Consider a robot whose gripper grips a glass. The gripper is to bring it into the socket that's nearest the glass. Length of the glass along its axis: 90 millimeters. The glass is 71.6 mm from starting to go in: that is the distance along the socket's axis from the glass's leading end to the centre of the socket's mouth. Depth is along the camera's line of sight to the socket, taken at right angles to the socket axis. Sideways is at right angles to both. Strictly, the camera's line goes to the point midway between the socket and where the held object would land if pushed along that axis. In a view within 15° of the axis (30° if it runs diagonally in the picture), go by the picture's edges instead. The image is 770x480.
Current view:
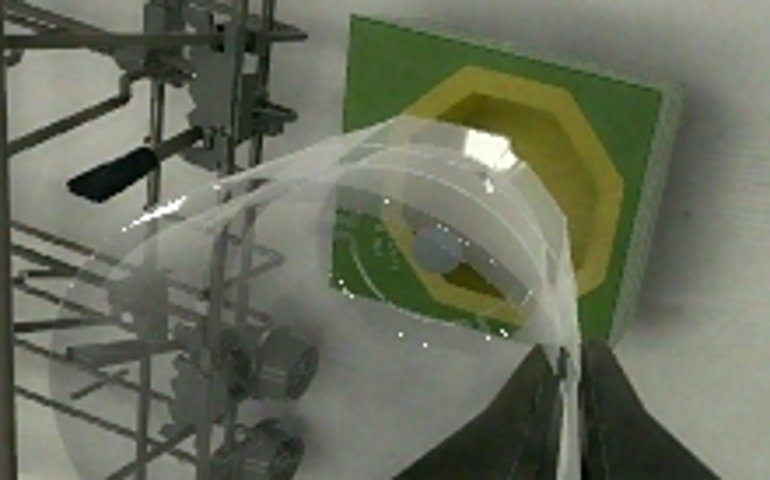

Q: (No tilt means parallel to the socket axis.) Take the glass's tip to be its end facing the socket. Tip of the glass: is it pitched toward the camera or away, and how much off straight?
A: Away, 9°

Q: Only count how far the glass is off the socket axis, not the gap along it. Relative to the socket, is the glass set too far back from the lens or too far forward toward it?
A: Too far forward toward the lens, 13.6 mm.

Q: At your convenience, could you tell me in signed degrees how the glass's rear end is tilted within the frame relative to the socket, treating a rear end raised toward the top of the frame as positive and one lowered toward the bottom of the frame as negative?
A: -11°

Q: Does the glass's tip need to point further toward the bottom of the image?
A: Yes
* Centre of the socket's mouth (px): (497, 202)
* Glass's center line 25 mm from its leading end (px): (419, 279)
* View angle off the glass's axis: 24°
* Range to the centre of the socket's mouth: 28.6 cm
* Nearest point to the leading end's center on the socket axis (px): (395, 253)
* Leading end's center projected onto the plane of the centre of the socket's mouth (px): (533, 192)
